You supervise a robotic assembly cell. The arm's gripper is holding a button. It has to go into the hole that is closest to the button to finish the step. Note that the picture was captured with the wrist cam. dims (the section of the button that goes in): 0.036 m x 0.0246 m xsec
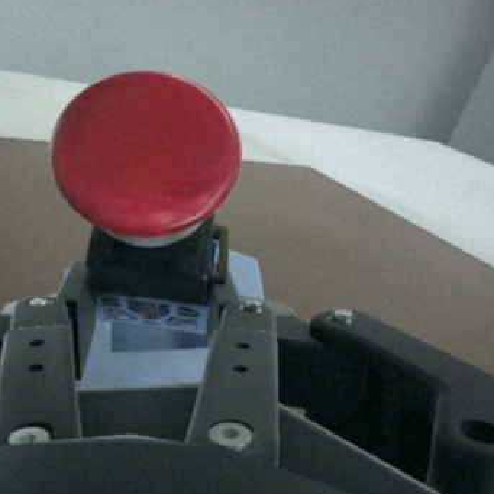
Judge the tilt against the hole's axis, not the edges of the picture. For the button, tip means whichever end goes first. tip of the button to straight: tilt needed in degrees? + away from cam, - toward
-10°

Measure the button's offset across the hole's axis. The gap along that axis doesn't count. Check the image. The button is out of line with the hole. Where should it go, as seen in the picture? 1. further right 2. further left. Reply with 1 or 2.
1

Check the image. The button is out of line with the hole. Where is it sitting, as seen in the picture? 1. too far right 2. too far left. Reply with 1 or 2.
2

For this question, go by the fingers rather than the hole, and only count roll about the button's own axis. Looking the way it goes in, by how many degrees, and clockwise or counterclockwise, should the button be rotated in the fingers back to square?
It should be rotated 10° counterclockwise back to square.

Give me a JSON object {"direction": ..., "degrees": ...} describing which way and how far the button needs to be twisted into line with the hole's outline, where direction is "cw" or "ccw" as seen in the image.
{"direction": "ccw", "degrees": 11}

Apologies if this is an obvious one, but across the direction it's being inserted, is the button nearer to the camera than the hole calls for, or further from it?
nearer
